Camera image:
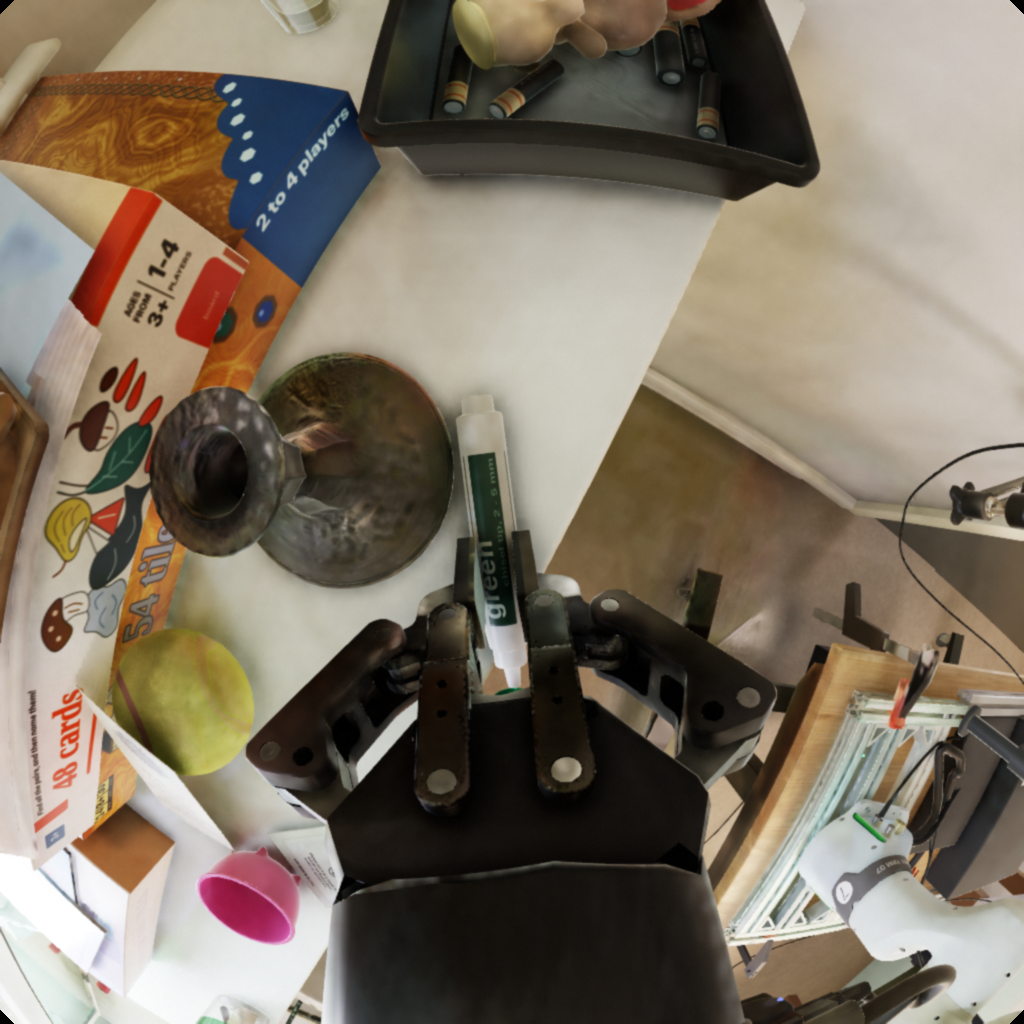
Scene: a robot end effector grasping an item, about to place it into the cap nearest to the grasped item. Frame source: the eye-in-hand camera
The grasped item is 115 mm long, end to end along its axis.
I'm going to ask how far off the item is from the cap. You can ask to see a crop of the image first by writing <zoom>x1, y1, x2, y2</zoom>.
<zoom>430, 600, 550, 720</zoom>
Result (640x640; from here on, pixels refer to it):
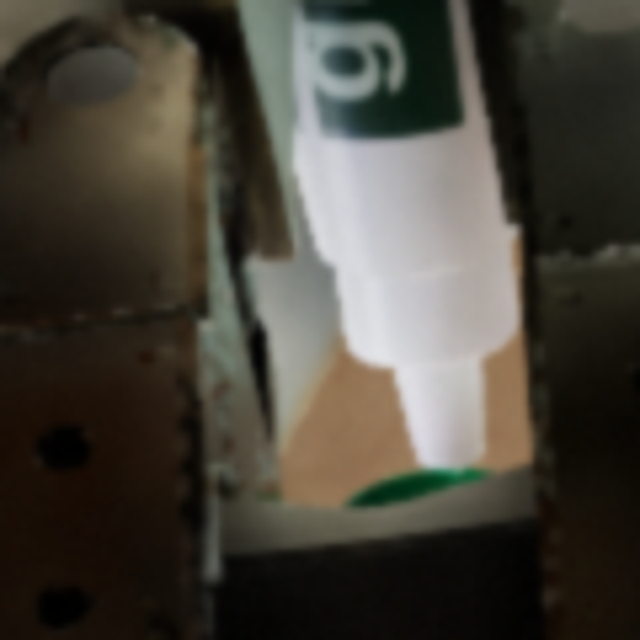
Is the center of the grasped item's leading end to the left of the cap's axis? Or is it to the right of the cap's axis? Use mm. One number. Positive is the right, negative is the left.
1.9
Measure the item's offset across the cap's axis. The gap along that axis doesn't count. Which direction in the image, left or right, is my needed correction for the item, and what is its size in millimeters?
Left, 1.9 mm
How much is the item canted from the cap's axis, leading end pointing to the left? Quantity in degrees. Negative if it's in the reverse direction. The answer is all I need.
0
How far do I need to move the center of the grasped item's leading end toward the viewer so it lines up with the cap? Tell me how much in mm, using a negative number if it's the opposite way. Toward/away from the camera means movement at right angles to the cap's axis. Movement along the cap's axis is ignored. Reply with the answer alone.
2.4
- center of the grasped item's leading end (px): [453, 477]
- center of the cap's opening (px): [433, 508]
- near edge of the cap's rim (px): [437, 546]
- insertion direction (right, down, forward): [0.12, 0.99, 0.08]
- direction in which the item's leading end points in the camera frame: [0.12, 0.99, 0.11]
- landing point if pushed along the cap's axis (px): [455, 491]
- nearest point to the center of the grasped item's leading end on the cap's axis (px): [431, 494]
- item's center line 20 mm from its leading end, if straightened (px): [421, 235]
